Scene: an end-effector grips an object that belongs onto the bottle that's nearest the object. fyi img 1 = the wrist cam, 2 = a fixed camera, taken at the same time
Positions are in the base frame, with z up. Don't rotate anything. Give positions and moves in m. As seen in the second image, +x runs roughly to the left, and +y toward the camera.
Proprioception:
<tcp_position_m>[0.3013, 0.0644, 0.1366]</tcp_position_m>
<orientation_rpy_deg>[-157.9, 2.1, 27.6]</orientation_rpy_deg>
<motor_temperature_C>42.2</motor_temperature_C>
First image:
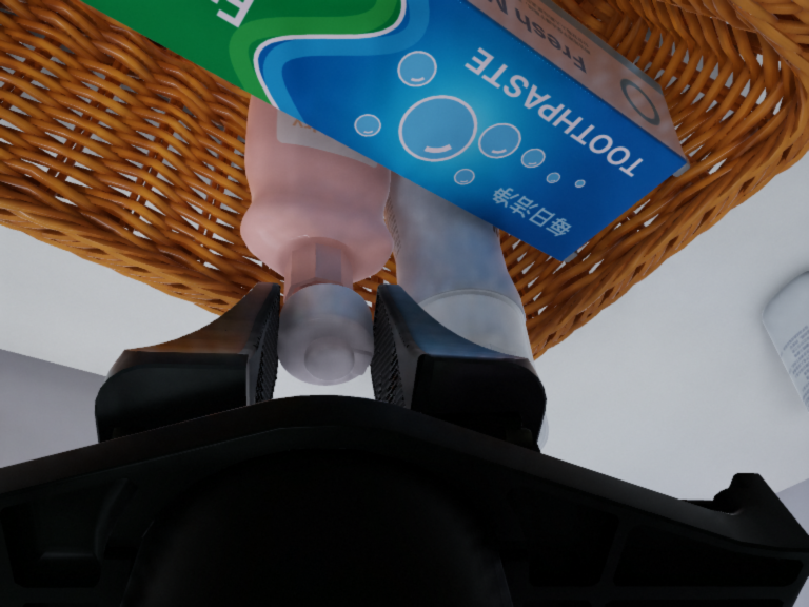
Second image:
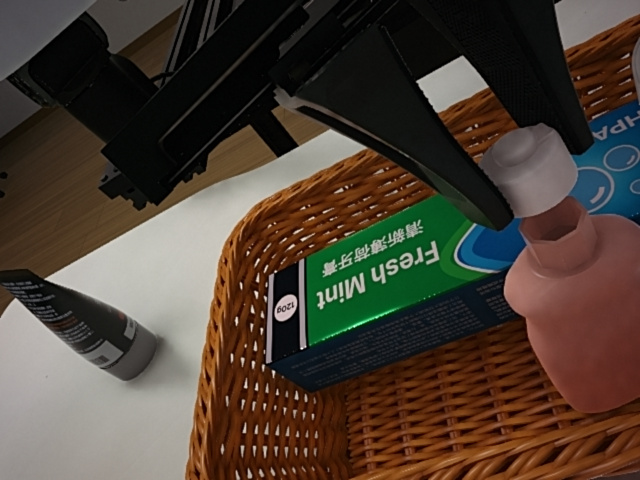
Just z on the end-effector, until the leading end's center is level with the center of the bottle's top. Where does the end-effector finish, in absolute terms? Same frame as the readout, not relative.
[0.3013, 0.0644, 0.1265]
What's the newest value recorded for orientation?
[-157.9, 2.1, 27.6]
